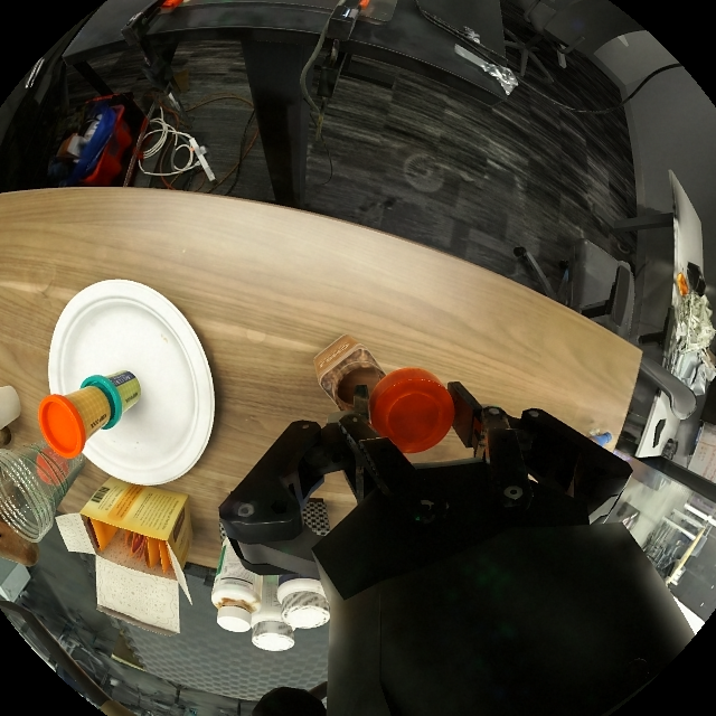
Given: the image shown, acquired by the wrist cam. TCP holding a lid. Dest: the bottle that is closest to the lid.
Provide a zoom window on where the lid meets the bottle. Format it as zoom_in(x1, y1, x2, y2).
zoom_in(290, 320, 460, 490)
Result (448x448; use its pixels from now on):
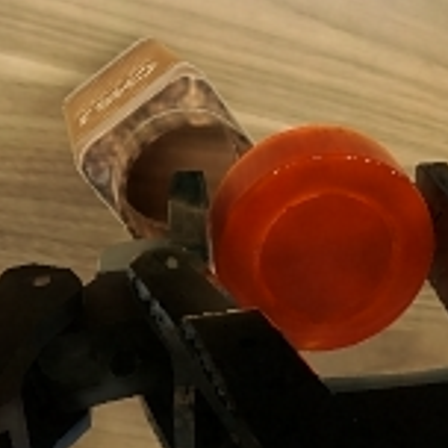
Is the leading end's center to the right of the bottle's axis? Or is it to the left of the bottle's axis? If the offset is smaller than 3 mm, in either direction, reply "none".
right
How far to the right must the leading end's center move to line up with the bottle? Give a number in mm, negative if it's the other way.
-18.7
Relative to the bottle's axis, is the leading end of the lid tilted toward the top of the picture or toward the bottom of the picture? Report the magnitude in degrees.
up, 5.3°
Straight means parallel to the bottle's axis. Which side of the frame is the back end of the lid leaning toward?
Left
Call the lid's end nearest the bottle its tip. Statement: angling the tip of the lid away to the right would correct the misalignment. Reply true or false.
false
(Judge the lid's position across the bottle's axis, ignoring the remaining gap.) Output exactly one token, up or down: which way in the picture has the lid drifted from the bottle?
up
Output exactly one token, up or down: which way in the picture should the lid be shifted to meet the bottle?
down
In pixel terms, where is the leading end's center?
[313, 225]
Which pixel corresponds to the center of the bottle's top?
[194, 193]
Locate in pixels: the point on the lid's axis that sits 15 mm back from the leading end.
[326, 257]
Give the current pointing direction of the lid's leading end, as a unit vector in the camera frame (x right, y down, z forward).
[-0.02, -0.27, 0.96]
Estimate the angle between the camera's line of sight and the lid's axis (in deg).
26.8°
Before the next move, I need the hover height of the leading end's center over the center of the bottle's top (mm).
32.8 mm
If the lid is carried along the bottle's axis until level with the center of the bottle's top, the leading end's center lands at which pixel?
[268, 182]
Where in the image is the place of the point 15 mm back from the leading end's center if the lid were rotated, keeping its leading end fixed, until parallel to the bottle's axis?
[339, 250]
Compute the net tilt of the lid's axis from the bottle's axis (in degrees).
11.0°
